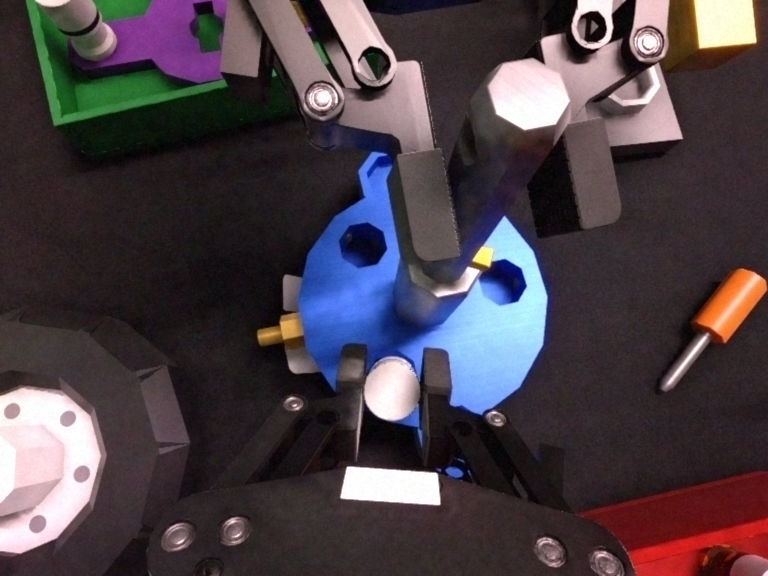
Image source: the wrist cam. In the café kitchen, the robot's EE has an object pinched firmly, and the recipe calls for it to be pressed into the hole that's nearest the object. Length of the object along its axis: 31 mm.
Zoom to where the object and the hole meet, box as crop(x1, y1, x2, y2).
crop(330, 320, 450, 440)
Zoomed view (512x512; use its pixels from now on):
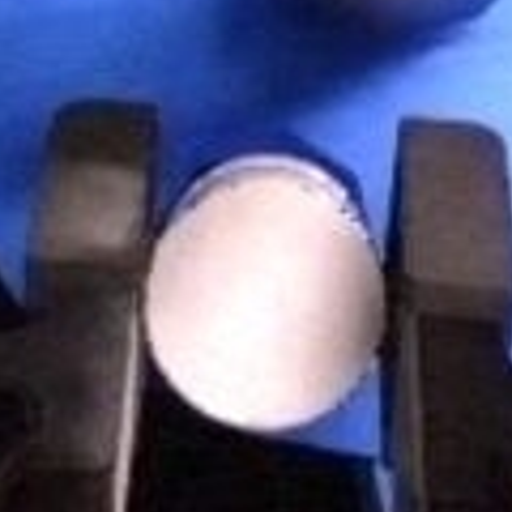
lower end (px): [265, 257]
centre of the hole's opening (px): [266, 238]
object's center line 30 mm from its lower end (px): [265, 302]
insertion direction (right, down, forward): [-0.03, 0.25, 0.97]
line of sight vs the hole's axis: 4.8°
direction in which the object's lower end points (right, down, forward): [0.02, 0.08, 1.00]
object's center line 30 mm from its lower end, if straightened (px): [286, 233]
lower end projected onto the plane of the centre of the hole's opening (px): [264, 258]
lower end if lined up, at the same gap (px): [267, 236]

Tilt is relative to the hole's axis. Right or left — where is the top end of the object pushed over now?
It is pushed over to the left.

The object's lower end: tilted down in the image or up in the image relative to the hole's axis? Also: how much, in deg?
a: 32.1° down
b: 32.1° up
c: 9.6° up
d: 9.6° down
c

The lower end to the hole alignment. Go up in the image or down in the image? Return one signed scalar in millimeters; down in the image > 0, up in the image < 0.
-2

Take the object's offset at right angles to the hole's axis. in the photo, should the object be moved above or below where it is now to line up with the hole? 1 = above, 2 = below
1
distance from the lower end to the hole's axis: 2 mm
